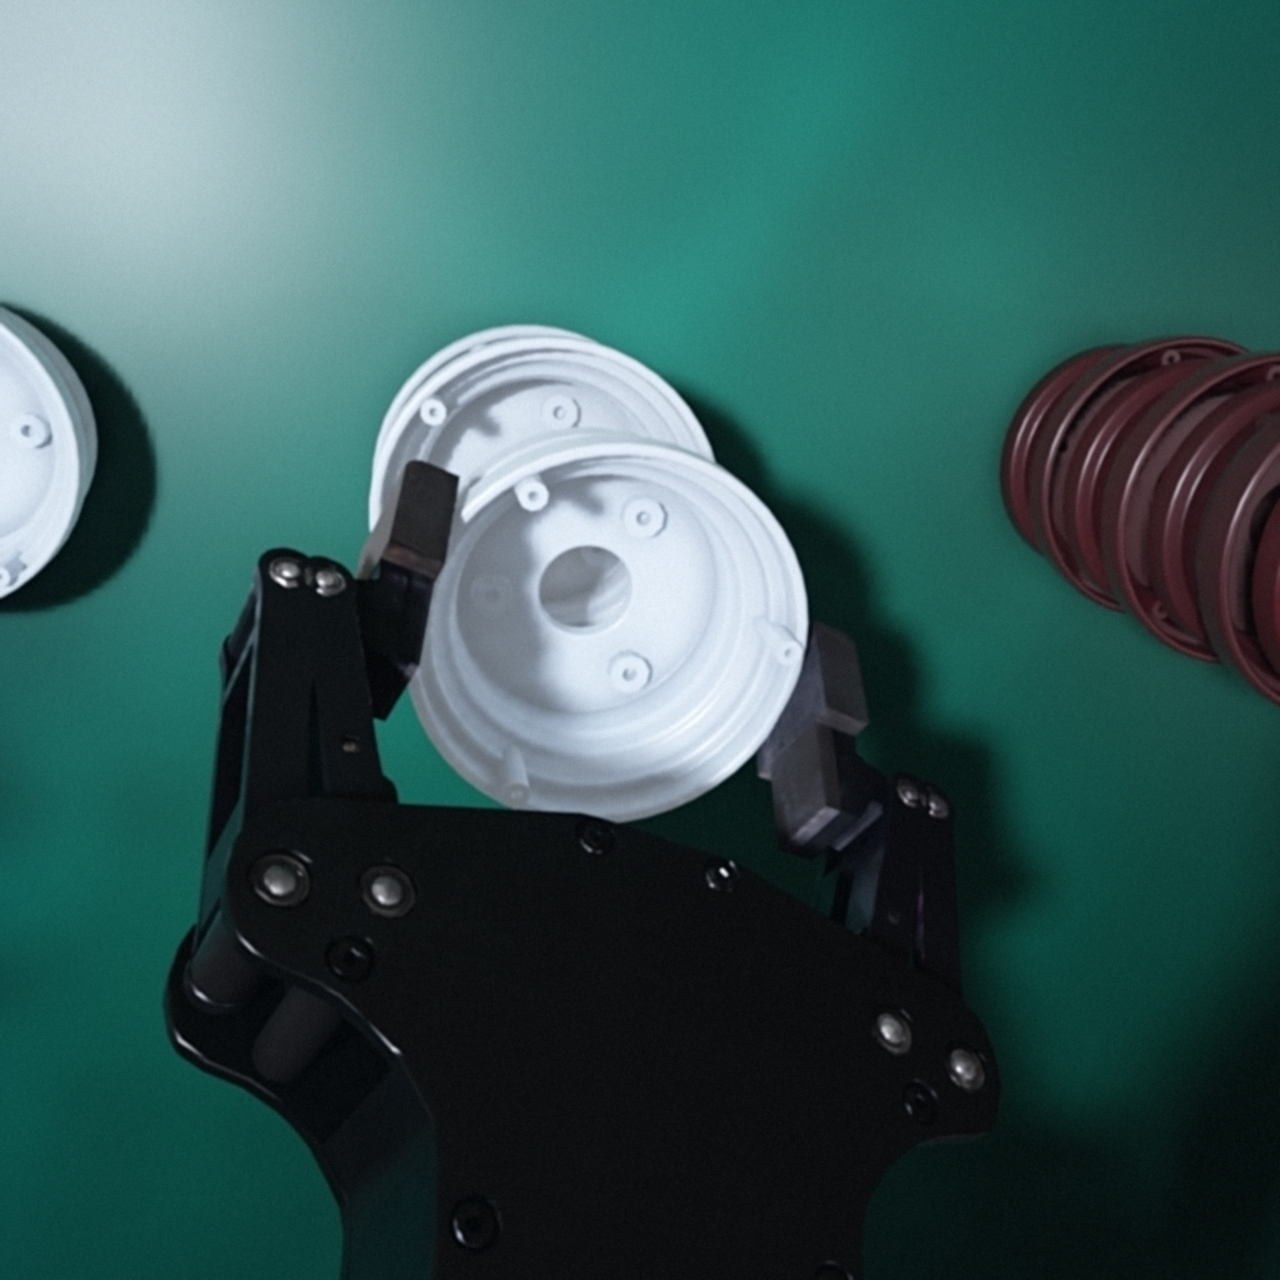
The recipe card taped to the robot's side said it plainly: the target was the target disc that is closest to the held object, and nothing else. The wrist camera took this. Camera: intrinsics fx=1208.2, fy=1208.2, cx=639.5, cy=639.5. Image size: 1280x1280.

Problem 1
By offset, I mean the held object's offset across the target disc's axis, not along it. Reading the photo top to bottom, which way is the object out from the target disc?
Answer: Toward the bottom

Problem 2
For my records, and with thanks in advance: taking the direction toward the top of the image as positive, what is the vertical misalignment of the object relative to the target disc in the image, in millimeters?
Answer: -9.4 mm

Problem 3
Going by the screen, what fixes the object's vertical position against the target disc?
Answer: Bring it higher

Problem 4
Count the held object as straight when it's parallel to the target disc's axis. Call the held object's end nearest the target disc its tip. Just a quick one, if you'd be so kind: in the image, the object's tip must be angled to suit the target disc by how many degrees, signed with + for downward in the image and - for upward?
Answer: +4°

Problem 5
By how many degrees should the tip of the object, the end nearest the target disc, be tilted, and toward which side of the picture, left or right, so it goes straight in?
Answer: 2° to the right

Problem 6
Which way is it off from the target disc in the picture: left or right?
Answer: Right

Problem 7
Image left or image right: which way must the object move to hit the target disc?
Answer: Image left
